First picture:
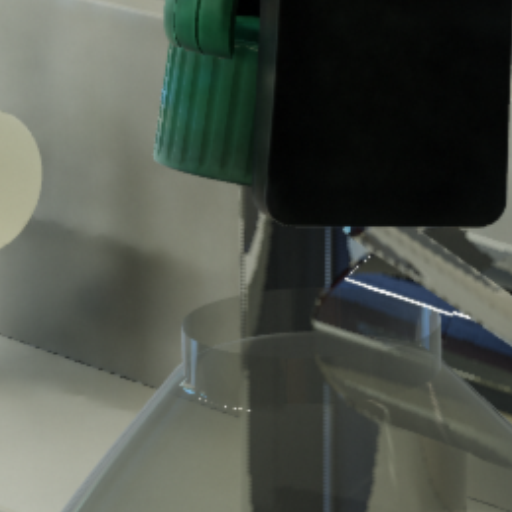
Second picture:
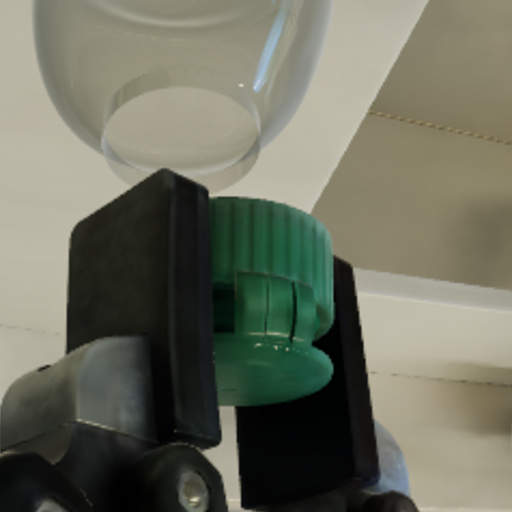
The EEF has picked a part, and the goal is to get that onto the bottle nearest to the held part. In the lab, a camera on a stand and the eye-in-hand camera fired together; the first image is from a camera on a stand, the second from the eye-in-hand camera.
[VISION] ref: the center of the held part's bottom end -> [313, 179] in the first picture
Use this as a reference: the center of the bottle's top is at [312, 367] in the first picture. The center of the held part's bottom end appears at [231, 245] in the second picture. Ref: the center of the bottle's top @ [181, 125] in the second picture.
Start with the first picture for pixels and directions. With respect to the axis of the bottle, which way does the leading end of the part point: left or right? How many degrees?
9 deg left

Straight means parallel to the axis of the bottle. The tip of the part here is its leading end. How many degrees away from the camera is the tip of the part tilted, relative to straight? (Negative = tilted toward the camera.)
-8°

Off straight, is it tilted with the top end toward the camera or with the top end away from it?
Top away

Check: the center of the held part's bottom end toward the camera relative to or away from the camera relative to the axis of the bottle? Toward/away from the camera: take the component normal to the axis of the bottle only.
away

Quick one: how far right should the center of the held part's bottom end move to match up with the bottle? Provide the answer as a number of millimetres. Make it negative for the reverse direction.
-0.5
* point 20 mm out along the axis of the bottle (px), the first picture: [307, 150]
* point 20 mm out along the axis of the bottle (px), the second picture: [181, 231]
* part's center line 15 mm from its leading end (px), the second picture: [230, 341]
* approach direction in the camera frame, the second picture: [-0.02, -0.75, 0.66]
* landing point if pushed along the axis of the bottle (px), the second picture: [227, 174]
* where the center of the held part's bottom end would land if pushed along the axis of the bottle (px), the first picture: [317, 328]
